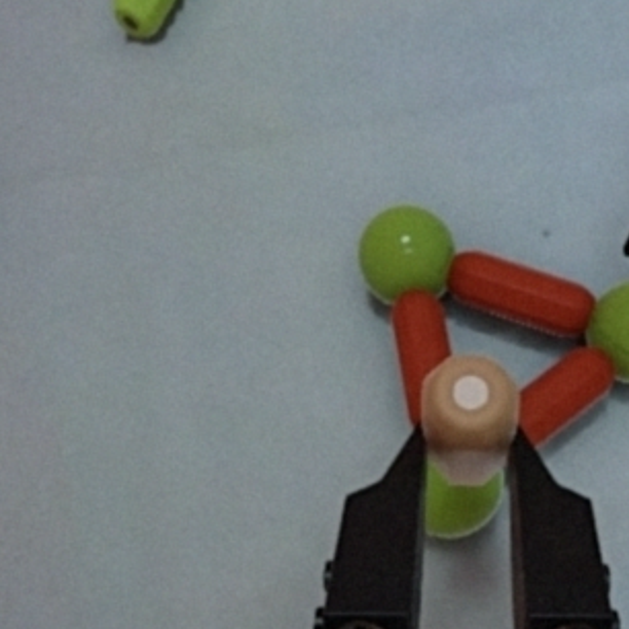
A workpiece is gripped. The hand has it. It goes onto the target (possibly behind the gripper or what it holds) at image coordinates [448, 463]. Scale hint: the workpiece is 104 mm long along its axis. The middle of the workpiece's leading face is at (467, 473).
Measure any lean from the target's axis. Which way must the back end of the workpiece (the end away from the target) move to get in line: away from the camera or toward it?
Away from the camera
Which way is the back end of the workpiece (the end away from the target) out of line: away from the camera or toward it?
Toward it
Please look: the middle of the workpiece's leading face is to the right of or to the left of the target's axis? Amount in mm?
Right, 5 mm
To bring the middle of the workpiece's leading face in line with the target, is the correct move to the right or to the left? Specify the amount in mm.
Left, 5 mm
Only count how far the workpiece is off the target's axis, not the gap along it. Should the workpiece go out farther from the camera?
Yes
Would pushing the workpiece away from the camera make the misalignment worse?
No
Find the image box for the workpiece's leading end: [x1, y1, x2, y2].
[414, 422, 519, 525]
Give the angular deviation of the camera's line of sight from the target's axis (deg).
20 deg
